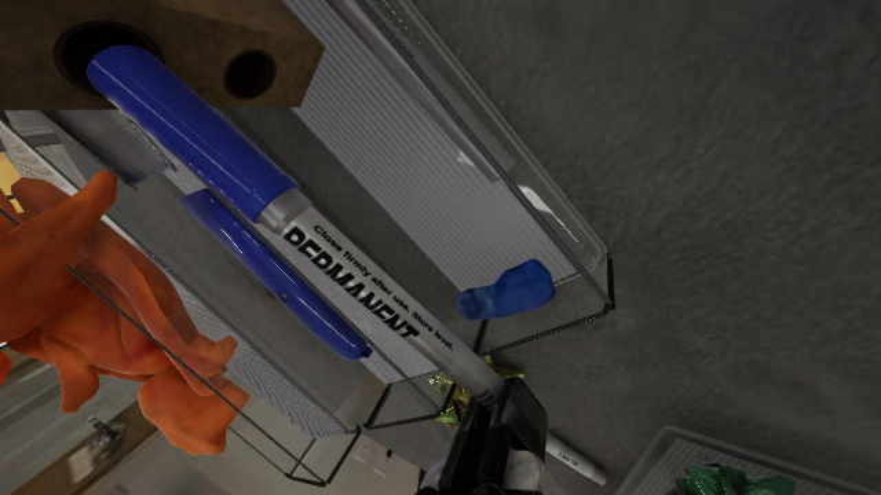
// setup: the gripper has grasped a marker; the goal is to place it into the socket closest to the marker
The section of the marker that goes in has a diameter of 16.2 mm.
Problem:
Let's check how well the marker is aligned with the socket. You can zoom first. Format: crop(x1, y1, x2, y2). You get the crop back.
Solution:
crop(0, 0, 410, 410)
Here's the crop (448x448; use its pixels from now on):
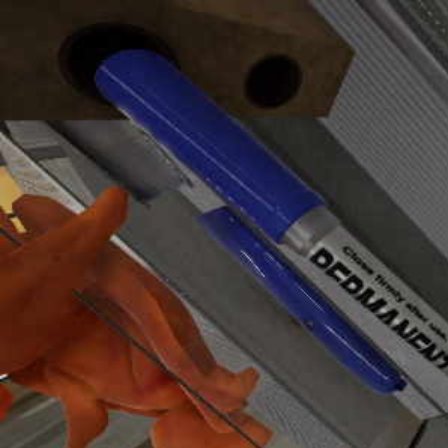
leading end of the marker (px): (135, 77)
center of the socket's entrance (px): (127, 69)
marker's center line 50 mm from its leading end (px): (312, 230)
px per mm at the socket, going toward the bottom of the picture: 4.7
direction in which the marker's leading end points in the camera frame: [-0.68, -0.69, -0.26]
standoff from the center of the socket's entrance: 0.0047 m
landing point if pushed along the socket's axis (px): (119, 61)
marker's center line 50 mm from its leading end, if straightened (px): (299, 230)
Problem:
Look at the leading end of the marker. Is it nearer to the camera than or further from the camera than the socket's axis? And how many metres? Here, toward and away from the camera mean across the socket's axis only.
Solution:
nearer, 0.0022 m
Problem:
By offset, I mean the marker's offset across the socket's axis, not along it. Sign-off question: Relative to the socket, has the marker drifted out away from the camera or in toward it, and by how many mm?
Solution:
In toward the camera, 2.2 mm
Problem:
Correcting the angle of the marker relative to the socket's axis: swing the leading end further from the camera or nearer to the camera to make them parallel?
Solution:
further
